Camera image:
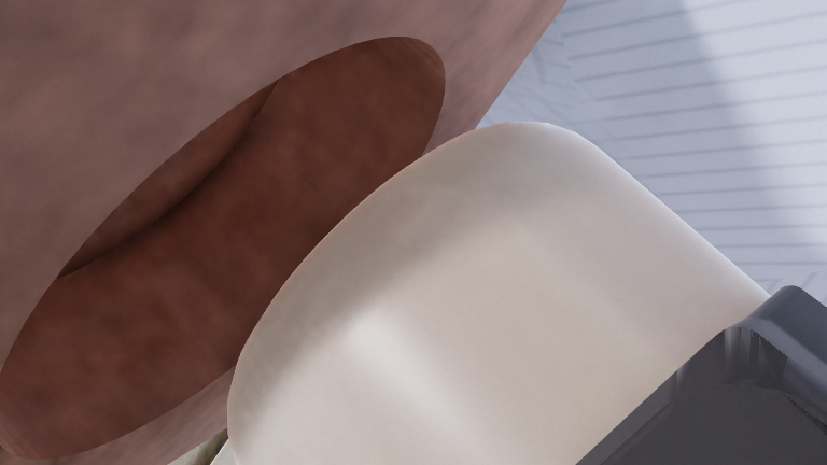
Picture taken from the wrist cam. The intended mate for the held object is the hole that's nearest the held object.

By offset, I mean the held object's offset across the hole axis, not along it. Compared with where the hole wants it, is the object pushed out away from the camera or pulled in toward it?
Pushed out

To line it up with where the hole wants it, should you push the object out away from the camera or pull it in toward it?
Pull in

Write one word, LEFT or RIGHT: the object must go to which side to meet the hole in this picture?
LEFT
